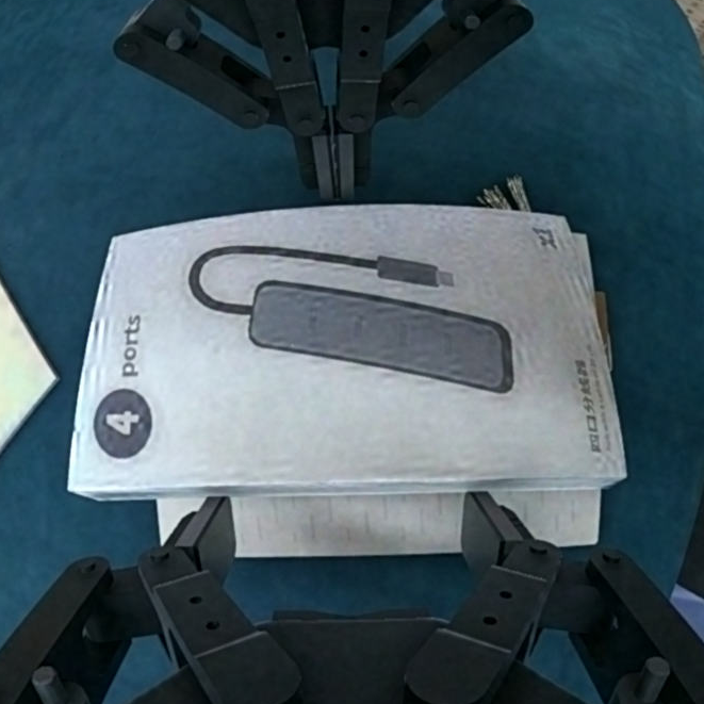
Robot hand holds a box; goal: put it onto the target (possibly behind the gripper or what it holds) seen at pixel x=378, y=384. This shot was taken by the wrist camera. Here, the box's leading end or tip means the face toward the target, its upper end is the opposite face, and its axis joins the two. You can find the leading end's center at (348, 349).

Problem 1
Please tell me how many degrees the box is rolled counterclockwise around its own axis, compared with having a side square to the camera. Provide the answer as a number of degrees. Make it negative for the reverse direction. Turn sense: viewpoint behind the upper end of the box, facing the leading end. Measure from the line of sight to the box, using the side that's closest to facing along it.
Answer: -1

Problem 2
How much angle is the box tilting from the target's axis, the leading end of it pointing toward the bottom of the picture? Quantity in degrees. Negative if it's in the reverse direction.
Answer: 18

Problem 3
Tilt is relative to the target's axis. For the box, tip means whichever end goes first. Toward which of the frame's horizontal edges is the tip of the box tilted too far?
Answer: Toward the bottom edge

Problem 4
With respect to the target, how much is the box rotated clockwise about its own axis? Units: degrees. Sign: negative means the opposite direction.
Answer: 0

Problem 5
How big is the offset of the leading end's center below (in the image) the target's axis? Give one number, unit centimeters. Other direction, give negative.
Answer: -1.1

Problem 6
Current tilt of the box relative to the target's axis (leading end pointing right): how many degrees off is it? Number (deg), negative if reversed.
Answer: -1

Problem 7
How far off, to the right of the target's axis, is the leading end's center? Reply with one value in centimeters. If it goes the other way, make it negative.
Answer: -1.2
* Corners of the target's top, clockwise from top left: (147, 250), (586, 234), (600, 544), (160, 558)
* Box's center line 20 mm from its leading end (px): (346, 322)

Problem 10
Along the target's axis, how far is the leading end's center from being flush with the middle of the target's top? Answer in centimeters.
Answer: Unclear when looking along the axis: about 0.8 to 2.9 cm. A look from the side would help.
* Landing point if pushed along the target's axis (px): (350, 359)
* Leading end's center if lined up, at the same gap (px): (380, 378)
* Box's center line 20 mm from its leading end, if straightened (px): (346, 339)
